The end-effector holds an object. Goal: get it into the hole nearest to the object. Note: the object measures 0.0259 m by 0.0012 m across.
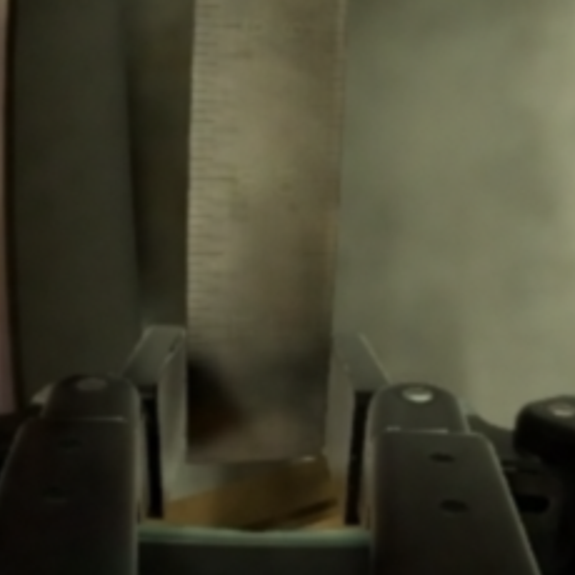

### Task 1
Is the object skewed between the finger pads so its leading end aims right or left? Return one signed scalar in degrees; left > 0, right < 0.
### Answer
0

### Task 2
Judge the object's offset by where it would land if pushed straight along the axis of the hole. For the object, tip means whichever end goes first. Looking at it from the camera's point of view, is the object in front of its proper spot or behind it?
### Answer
behind

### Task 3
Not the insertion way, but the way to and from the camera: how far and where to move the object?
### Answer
8 mm closer to the camera

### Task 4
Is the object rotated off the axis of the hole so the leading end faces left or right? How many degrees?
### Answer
15 deg left
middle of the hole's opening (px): (302, 512)
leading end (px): (255, 460)
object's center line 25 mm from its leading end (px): (260, 332)
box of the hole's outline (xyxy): [226, 484, 378, 540]
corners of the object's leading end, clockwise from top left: (185, 462), (321, 454), (323, 456), (186, 465)
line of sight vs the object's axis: 63 deg
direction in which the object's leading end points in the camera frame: [-0.04, 0.97, 0.22]
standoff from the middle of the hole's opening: 9 mm
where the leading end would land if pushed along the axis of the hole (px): (266, 500)
